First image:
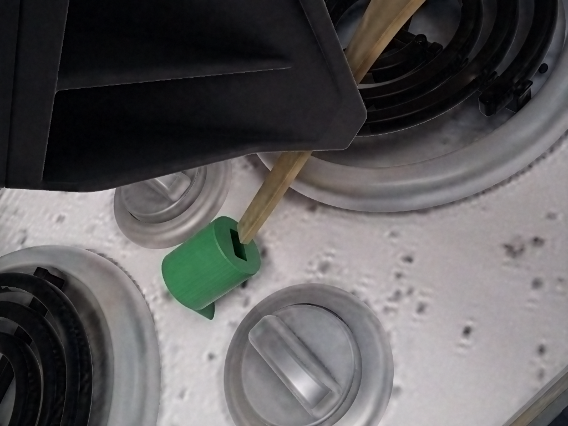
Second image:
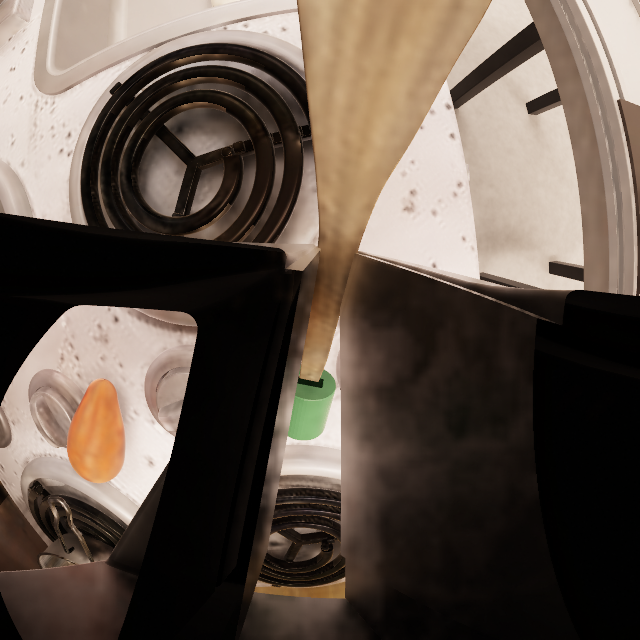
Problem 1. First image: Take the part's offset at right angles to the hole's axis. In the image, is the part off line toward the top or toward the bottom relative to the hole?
Toward the top

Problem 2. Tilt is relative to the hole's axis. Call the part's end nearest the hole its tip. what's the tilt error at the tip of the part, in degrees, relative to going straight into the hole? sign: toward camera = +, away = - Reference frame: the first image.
-17°

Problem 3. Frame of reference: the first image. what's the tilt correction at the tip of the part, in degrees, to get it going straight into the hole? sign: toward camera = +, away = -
+17°

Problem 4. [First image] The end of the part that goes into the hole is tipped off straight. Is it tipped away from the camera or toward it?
away

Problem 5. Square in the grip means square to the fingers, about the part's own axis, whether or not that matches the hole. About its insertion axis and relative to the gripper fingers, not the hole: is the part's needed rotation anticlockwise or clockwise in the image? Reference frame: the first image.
anticlockwise

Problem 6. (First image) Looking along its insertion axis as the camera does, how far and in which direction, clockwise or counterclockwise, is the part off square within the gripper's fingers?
It's 6° clockwise off square in the fingers.

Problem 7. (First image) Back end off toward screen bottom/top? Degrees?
Toward screen top, 15°

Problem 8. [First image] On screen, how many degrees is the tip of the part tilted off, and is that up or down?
15°, down

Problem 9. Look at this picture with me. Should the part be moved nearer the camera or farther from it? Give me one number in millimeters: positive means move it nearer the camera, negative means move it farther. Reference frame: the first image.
-2 mm
